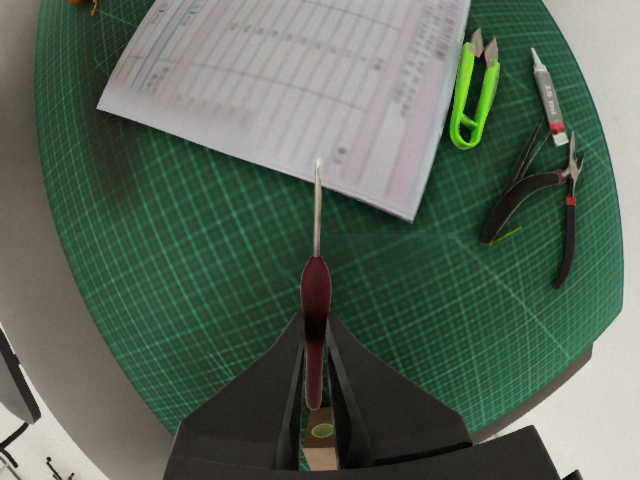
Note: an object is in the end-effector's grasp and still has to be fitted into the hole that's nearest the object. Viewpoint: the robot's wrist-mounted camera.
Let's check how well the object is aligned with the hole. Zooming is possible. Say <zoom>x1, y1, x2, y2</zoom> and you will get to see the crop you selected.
<zoom>270, 360, 370, 460</zoom>
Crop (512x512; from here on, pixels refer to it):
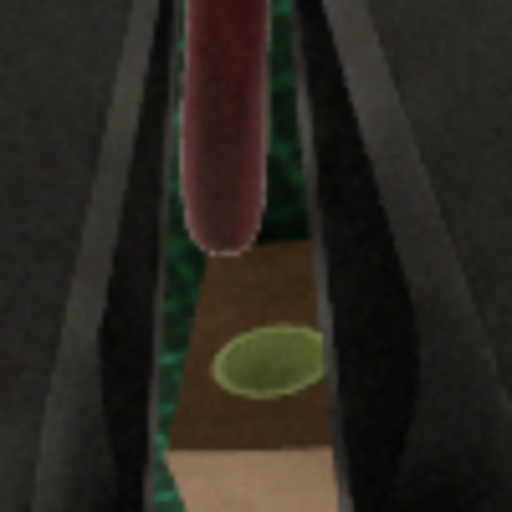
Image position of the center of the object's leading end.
(223, 242)
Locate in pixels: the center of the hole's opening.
(272, 360)
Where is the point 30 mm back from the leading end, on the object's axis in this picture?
(226, 90)
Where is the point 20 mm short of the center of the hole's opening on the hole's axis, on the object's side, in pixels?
(239, 247)
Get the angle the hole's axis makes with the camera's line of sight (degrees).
43°
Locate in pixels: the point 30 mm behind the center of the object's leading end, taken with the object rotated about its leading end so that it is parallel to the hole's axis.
(165, 39)
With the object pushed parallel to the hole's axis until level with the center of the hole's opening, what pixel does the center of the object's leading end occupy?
(252, 339)
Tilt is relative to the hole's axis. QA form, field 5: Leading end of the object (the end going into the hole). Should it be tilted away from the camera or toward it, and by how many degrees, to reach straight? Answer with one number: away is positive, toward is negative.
-18°
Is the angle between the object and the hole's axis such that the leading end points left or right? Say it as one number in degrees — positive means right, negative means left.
-9
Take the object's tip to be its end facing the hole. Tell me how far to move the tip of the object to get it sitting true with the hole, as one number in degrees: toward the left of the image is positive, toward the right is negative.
-9°
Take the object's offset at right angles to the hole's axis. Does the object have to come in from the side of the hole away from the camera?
Yes
